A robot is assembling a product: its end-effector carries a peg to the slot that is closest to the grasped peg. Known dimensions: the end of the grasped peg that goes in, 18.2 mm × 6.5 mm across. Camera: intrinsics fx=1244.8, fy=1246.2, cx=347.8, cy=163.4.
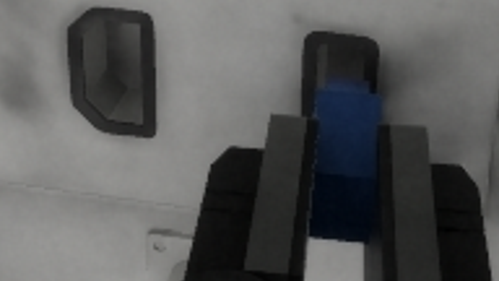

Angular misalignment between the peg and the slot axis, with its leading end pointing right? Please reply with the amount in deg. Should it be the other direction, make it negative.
-6

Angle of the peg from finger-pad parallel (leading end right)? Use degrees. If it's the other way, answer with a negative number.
0

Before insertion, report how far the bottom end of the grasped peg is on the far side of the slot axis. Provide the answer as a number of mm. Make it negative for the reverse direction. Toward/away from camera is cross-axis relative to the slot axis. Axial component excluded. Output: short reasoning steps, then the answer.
Leading end at x=342, y=133, slot at x=337, y=101
Gap along the axis ≈ 6.5 mm
Pushed straight in, it lands at x=348, y=112
Its miss has a component of 7.3 px to the far side
Scale that way ≈ 5.46 px/mm
Offset = 7.3 / 5.46 = 1.3 mm
So: 1.3

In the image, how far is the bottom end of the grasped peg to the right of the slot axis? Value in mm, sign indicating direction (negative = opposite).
2.2

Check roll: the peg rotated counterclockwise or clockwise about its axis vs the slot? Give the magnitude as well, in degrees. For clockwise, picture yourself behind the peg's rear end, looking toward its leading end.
2° clockwise

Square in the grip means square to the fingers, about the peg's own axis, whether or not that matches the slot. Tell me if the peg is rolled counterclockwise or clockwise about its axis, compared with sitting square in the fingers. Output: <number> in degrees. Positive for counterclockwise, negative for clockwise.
-1

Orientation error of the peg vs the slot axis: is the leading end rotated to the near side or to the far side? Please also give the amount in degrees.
11° to the far side

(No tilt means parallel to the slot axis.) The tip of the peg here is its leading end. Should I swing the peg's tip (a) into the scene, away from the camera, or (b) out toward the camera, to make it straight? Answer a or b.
b
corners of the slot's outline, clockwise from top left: x=317, y=43, x=365, y=49, x=357, y=156, x=311, y=150
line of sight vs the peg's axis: 22°
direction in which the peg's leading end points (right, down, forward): [0.00, -0.40, 0.92]
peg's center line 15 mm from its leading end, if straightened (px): x=325, y=186
